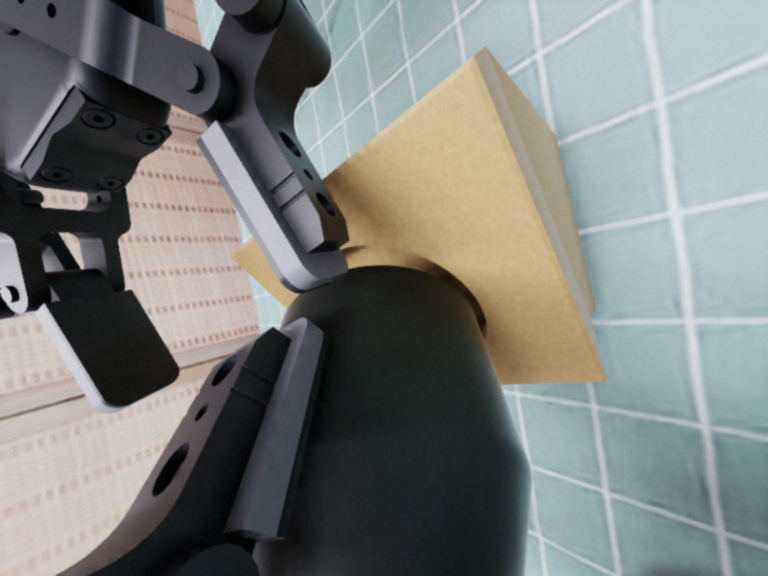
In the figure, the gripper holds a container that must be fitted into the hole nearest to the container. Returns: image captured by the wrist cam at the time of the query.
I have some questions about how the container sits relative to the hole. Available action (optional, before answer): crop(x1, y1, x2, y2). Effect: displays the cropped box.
crop(100, 116, 560, 576)
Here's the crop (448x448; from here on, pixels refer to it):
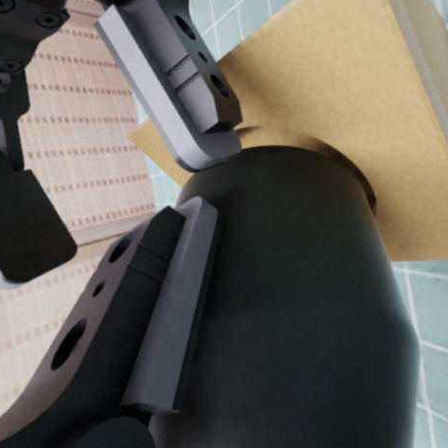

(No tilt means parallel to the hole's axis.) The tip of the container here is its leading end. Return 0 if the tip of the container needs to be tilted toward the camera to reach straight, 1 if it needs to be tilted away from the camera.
0

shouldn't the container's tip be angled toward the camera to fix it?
yes

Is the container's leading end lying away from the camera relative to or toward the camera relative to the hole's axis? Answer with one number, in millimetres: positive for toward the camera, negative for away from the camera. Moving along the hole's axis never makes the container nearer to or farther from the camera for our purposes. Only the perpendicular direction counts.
0.7

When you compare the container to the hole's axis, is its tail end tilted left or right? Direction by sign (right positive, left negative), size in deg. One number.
18.3

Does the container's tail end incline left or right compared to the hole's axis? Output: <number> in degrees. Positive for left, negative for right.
-18.3

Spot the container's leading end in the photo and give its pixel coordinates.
[272, 226]

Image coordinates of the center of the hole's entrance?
[283, 199]

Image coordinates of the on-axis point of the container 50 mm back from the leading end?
[277, 379]

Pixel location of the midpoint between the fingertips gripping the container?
[277, 277]

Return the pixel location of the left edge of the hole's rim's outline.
[205, 166]

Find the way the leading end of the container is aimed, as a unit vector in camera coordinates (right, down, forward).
[-0.03, -0.59, 0.81]

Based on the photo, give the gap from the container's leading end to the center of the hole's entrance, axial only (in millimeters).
15.2 mm

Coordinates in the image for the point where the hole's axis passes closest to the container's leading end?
[272, 227]

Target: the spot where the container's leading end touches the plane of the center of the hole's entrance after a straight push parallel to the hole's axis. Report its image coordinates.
[284, 198]

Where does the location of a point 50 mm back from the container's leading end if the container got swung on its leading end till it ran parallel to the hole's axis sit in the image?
[212, 373]

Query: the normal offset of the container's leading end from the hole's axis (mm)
0.7 mm
